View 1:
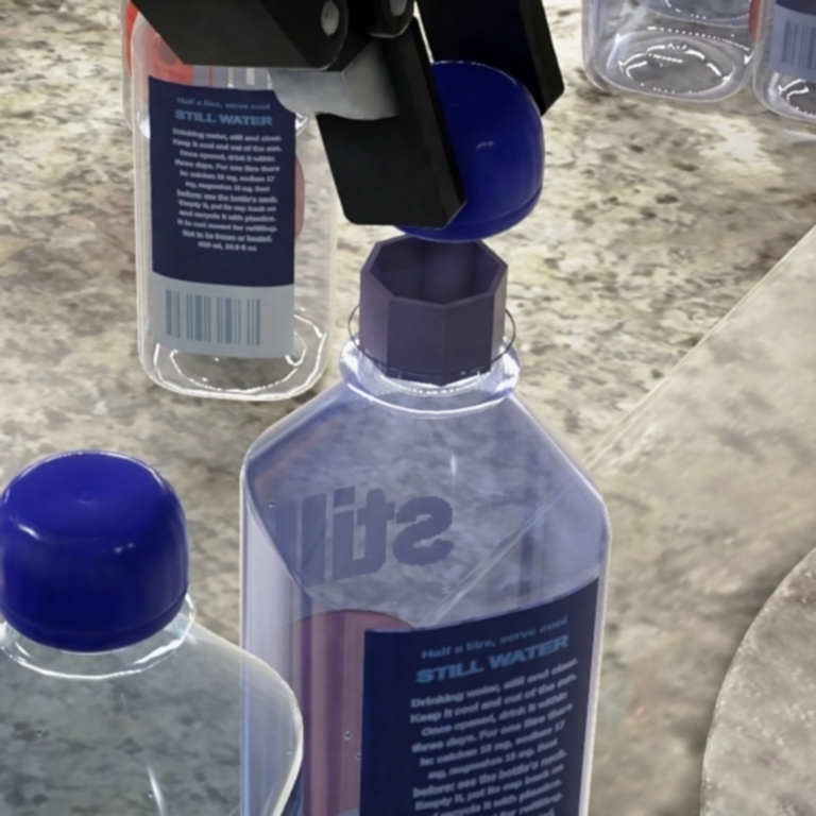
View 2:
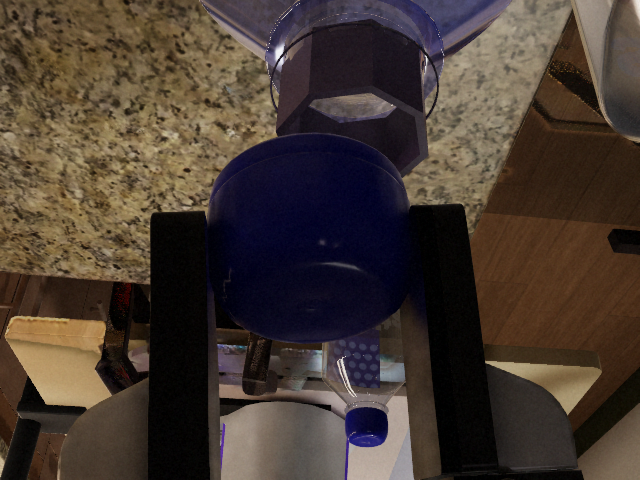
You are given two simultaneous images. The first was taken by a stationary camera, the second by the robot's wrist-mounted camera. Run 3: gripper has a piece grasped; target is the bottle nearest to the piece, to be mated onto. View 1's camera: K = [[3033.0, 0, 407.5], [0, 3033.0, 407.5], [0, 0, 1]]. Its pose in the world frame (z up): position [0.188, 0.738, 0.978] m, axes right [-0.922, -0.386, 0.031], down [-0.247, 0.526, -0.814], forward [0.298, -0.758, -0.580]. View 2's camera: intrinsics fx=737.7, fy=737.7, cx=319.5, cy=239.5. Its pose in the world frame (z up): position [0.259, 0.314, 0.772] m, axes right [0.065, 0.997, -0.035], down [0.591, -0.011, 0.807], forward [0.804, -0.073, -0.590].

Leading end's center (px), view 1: [454, 193]
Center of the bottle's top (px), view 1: [434, 268]
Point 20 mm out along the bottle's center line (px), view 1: [438, 172]
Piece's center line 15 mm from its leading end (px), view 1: [453, 124]
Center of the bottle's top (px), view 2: [353, 143]
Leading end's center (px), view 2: [307, 195]
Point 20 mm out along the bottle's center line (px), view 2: [352, 237]
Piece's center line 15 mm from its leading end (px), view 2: [312, 273]
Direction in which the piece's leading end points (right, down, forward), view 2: [-0.06, -0.81, 0.58]
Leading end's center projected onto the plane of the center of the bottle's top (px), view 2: [310, 142]
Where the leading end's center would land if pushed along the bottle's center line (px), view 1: [452, 249]
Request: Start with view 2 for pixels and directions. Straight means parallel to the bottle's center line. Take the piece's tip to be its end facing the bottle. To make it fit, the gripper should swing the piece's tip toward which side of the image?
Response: Right
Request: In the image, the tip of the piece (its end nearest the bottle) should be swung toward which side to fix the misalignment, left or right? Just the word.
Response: right
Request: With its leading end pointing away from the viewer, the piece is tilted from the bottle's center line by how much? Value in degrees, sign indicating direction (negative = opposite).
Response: -1
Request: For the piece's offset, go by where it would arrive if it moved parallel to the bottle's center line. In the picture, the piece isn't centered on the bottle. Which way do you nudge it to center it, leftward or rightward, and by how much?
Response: Rightward, 7.3 mm
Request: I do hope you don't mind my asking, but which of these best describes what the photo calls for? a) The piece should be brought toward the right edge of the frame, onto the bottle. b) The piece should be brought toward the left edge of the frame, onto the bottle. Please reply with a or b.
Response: a
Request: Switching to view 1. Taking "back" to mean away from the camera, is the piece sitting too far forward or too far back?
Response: too far back
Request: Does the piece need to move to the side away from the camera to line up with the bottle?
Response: No
